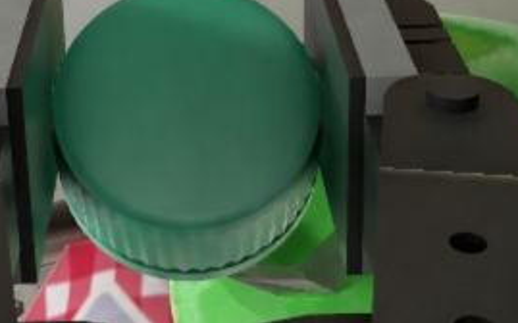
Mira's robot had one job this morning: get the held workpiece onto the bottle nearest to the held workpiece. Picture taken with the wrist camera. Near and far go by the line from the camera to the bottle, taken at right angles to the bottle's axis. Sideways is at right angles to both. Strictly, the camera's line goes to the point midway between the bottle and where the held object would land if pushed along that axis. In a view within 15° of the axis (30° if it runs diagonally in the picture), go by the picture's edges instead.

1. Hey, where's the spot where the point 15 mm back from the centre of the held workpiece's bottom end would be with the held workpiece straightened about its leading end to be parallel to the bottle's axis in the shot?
(131, 121)
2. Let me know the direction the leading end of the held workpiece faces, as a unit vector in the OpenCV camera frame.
[0.03, 0.53, 0.85]
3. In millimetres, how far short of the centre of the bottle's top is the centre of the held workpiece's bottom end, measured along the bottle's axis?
12.2 mm
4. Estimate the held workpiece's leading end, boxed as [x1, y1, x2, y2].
[59, 37, 317, 281]
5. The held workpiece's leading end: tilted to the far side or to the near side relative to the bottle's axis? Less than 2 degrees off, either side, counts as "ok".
far side
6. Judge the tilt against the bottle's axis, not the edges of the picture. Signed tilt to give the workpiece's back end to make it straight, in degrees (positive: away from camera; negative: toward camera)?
+17°
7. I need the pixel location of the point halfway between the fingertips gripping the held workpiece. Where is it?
(185, 51)
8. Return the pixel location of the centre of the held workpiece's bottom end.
(187, 152)
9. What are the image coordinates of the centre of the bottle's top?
(268, 180)
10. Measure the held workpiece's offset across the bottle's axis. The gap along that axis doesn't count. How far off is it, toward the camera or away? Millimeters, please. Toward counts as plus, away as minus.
-5.5 mm
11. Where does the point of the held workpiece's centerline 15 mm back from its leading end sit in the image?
(186, 102)
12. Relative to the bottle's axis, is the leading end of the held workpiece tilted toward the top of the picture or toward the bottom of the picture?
down
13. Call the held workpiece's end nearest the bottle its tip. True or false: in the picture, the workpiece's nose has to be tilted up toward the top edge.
True
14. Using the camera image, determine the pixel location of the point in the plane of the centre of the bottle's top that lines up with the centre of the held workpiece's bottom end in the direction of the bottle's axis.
(227, 174)
